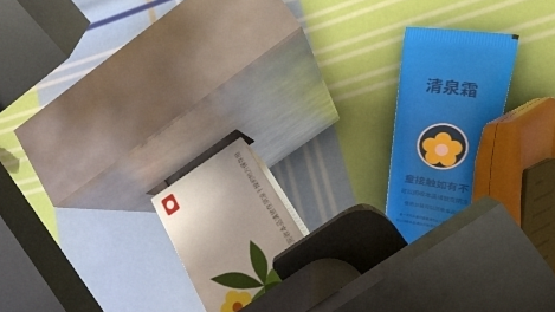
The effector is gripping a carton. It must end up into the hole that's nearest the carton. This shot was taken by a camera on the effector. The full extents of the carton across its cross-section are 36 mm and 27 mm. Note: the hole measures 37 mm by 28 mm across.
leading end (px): (210, 179)
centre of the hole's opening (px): (203, 166)
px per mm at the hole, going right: 2.9
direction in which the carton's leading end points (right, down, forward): [-0.45, -0.75, 0.49]
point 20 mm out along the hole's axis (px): (233, 214)
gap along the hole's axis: 5 mm
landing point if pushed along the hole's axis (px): (201, 166)

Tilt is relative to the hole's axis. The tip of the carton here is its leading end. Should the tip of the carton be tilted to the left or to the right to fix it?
The tip should be tilted to the left.

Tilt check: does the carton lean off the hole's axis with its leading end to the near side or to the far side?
far side

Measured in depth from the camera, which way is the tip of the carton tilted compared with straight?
Away from the camera

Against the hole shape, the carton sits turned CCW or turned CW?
CW

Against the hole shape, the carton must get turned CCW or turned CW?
CCW

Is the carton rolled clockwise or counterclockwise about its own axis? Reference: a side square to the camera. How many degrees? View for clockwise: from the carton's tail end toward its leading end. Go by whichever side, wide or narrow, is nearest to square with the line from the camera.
10° counterclockwise
